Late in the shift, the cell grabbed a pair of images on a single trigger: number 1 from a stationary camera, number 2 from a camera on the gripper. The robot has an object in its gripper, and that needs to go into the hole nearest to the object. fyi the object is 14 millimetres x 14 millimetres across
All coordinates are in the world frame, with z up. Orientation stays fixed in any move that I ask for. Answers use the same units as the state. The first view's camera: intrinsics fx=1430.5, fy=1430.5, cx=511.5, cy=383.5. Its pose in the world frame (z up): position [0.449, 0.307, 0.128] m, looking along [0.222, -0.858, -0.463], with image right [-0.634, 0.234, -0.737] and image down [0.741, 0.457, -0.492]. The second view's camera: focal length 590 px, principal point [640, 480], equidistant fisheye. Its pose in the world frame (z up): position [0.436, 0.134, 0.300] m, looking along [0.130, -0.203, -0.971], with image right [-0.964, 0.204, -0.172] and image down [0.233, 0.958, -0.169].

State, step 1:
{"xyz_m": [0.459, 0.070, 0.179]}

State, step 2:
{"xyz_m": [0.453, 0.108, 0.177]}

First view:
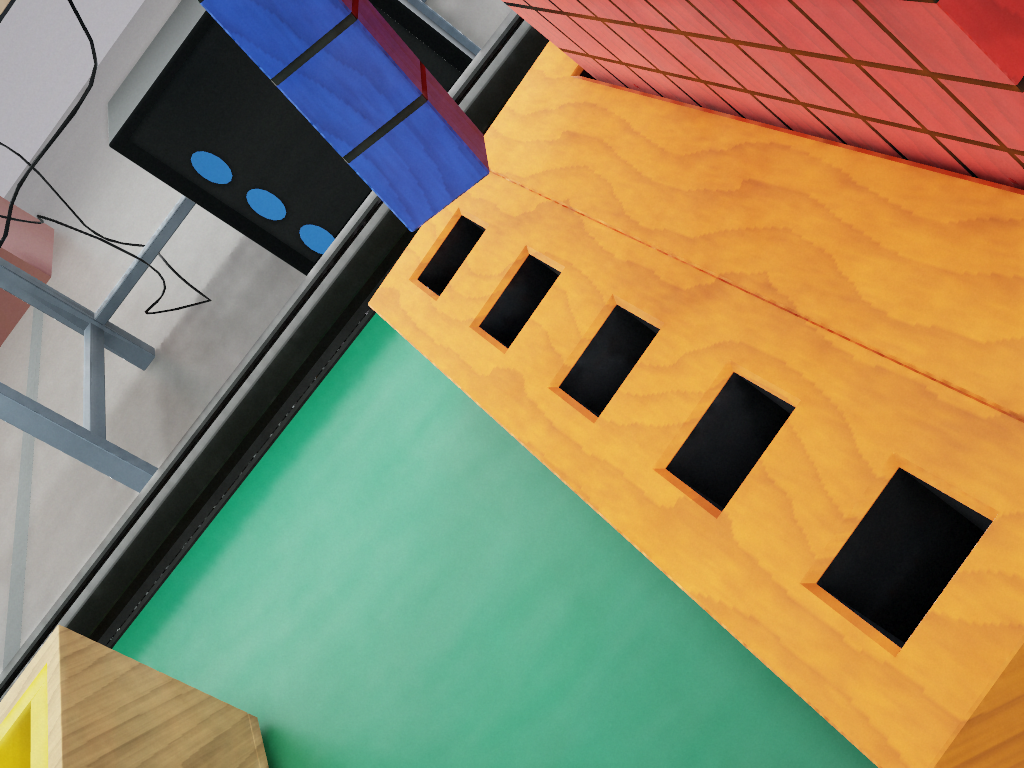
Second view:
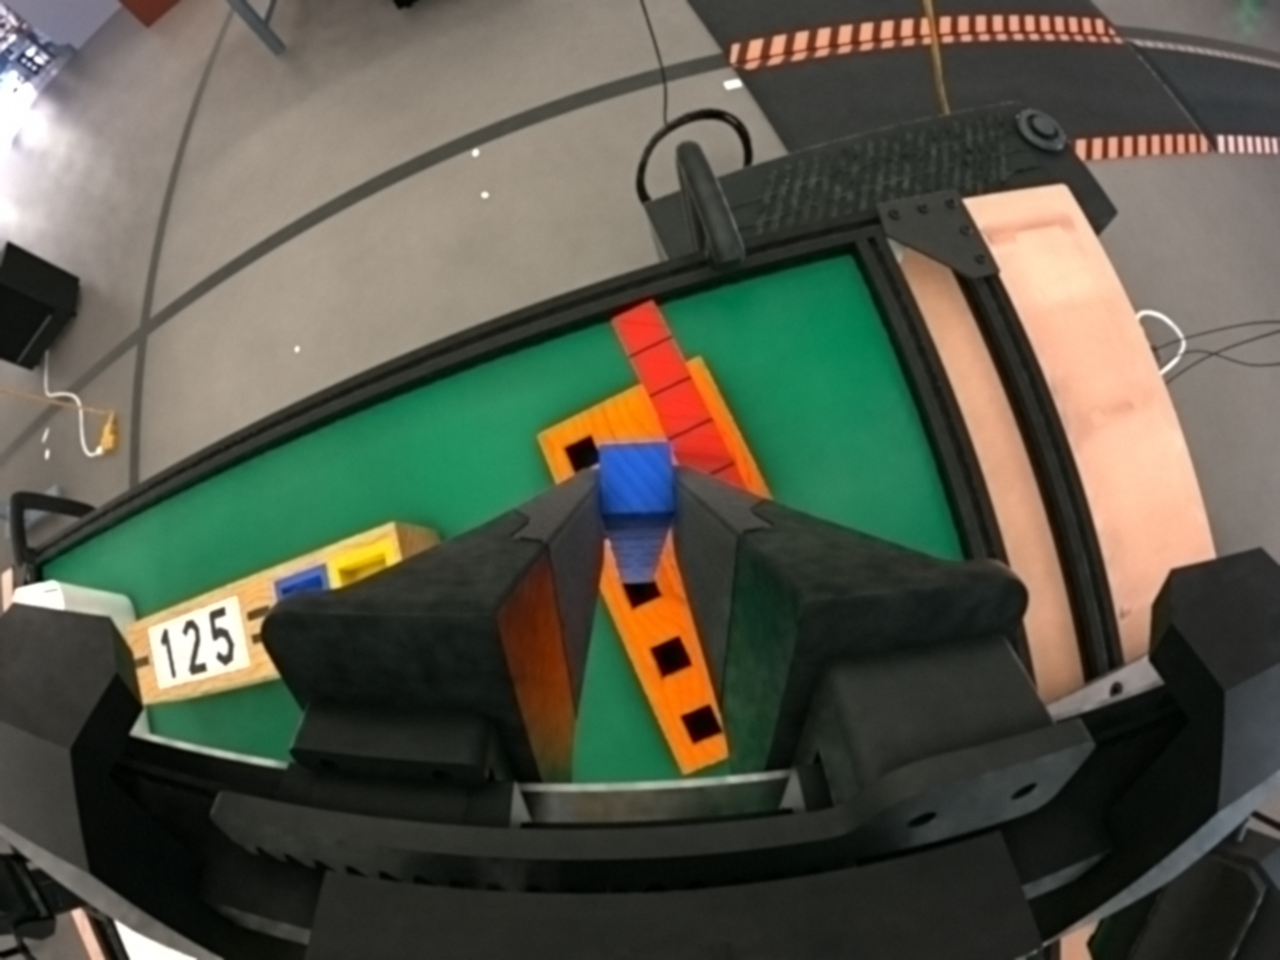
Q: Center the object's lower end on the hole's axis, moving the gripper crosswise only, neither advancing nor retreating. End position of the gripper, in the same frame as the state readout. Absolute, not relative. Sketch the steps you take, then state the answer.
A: Now at [0.453, 0.108, 0.177]
Move by [0.006, 0.008, 0.000]
x: 0.453 + 0.006 = 0.459
y: 0.108 + 0.008 = 0.116
z: 0.177 + 0.000 = 0.177
Final answer: [0.459, 0.116, 0.177]
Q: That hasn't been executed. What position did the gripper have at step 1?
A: [0.459, 0.070, 0.179]
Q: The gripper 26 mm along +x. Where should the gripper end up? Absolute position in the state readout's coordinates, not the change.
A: [0.479, 0.108, 0.177]
